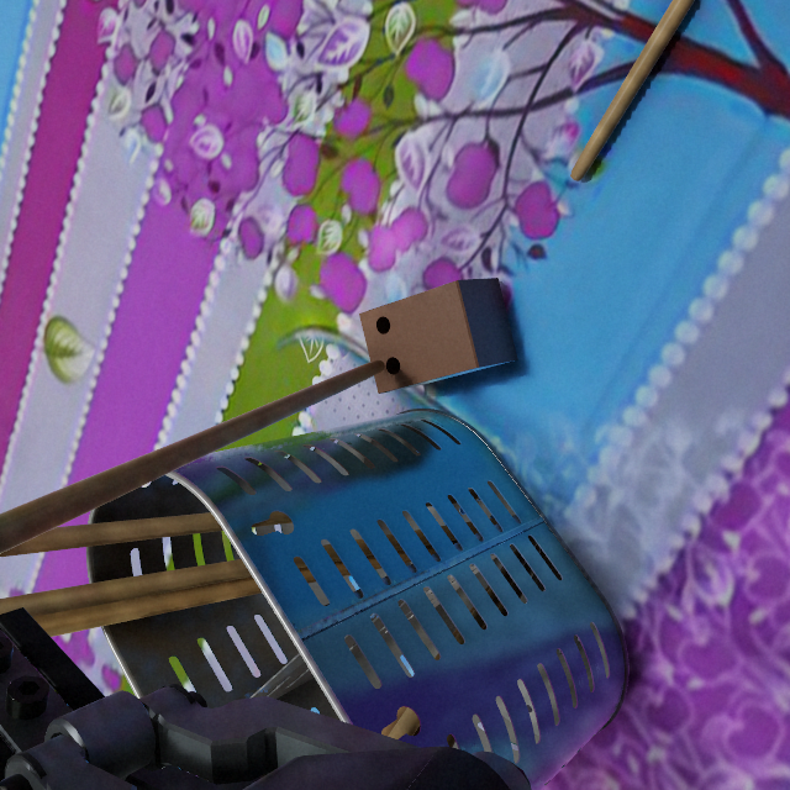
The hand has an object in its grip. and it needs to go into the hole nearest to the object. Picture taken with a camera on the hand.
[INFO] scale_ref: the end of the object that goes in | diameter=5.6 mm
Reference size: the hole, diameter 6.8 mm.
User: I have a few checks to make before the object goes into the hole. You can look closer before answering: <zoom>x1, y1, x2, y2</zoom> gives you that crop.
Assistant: <zoom>300, 290, 430, 420</zoom>
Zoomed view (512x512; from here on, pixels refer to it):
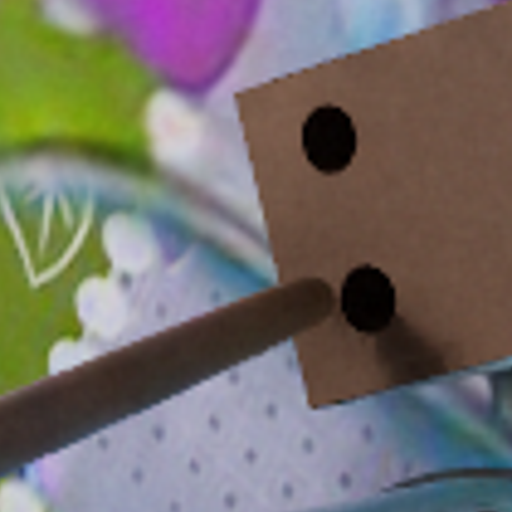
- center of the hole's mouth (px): [368, 299]
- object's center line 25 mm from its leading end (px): [202, 348]
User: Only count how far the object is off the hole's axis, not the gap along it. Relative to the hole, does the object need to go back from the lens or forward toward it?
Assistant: Forward toward the lens, 2.8 mm.
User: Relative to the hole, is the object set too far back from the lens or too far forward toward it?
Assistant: Too far back from the lens, 2.8 mm.
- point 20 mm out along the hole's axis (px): [237, 322]
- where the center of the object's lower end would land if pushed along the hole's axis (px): [343, 292]
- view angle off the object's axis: 27.6°
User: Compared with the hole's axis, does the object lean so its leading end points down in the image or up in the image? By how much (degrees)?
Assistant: 6.6° up
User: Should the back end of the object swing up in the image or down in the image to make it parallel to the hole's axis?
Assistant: up
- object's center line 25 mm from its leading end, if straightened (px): [152, 324]
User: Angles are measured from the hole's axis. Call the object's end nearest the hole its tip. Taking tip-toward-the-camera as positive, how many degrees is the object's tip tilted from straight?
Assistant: -11.4 degrees
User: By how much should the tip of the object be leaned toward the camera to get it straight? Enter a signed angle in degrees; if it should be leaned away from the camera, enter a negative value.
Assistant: 11.4°
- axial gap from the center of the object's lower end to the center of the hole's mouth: 3.7 mm
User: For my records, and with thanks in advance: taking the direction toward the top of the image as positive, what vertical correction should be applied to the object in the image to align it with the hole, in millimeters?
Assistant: -1.1 mm
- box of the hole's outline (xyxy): [340, 264, 396, 334]
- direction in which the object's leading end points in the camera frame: [0.41, -0.22, 0.89]
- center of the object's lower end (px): [320, 296]
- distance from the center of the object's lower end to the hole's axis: 3.0 mm
